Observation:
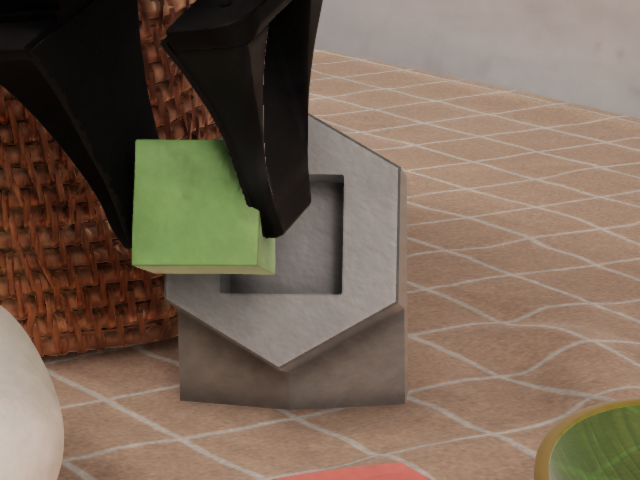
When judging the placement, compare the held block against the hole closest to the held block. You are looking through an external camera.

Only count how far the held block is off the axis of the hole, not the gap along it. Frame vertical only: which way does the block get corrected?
Toward the bottom
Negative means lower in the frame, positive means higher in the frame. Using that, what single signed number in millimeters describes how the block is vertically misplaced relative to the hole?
+1.5 mm
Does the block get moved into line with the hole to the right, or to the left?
right
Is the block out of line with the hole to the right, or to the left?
left
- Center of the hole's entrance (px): (281, 233)
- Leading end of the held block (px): (215, 214)
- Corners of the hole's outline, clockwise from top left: (222, 173), (344, 174), (341, 294), (219, 293)
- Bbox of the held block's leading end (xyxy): [153, 154, 277, 275]
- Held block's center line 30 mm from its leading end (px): (198, 203)
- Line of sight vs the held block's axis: 11°
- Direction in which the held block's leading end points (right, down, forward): [0.11, 0.09, 0.99]
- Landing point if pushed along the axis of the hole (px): (236, 229)
